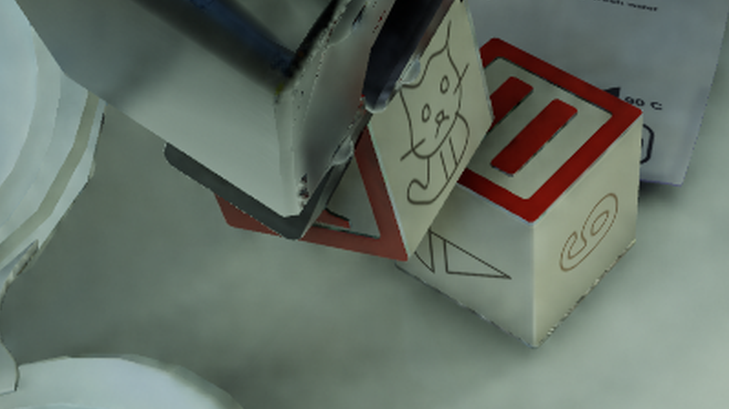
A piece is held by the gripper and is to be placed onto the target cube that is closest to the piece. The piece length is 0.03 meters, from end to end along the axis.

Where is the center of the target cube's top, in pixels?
[512, 122]
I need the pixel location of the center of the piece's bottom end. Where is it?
[363, 172]
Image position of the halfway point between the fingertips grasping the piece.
[307, 102]
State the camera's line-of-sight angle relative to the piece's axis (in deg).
50
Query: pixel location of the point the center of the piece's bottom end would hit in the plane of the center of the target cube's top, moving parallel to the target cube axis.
[365, 184]
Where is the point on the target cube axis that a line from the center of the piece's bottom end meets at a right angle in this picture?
[511, 110]
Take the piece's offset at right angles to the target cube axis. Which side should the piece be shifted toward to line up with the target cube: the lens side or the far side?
the far side
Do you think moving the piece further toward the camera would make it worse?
Yes
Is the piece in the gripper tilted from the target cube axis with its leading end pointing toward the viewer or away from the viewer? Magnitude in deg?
5° toward
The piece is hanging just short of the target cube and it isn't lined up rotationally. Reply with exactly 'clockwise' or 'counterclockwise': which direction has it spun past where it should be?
counterclockwise
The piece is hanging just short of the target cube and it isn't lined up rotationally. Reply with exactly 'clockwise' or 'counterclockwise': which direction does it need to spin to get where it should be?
clockwise
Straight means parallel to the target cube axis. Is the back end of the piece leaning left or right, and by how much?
Left, 8°
